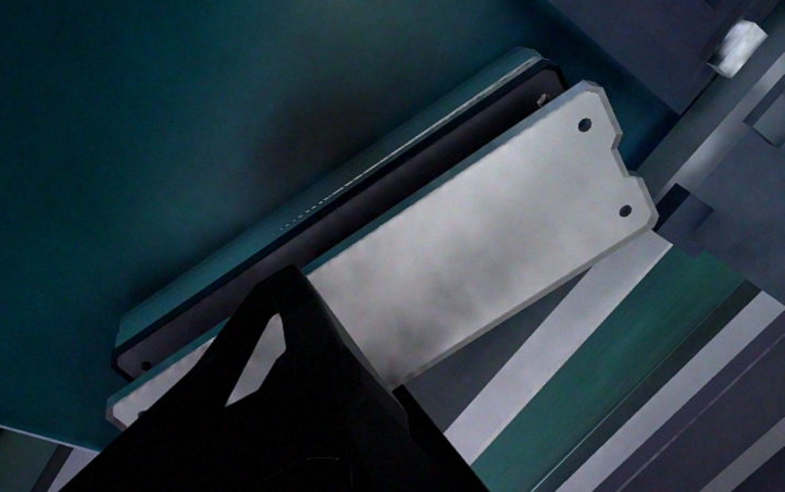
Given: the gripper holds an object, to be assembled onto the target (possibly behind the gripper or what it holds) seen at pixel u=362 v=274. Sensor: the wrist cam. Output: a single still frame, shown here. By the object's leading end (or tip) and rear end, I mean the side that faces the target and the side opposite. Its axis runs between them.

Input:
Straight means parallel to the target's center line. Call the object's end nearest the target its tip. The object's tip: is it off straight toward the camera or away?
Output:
Away, by 1.5°.
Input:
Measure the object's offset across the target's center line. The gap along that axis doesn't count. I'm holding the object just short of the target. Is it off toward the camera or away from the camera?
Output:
It's off away from the camera.
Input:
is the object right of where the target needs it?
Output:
yes
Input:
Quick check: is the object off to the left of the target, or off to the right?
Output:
It's off to the right.
